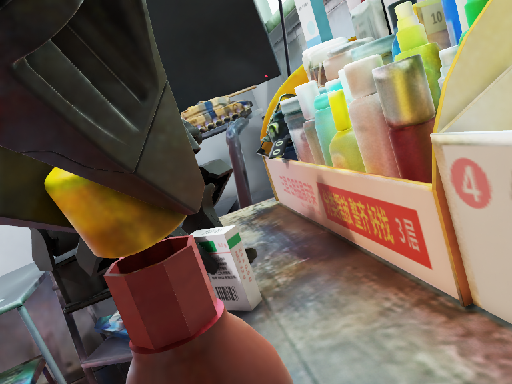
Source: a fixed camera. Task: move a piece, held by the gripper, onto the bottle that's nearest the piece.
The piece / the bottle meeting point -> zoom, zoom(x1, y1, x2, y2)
zoom(60, 120, 250, 310)
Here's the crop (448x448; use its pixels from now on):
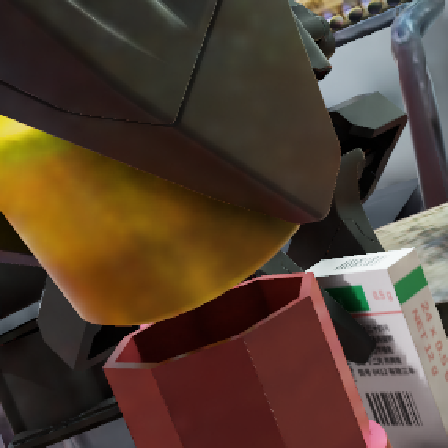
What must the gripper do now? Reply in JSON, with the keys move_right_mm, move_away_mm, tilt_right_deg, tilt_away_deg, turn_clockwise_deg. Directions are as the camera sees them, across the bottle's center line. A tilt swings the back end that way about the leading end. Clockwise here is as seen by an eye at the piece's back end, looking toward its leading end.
{"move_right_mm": -2.4, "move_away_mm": -0.8, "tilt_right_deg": 10, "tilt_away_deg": 13, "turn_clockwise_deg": 0}
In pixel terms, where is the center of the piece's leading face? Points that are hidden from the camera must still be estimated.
[205, 245]
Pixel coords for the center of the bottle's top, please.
[212, 317]
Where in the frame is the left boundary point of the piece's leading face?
[87, 314]
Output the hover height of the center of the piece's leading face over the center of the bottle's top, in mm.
9.0
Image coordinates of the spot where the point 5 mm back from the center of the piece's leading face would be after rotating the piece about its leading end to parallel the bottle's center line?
[191, 209]
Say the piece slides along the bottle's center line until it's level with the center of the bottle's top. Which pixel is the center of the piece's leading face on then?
[230, 308]
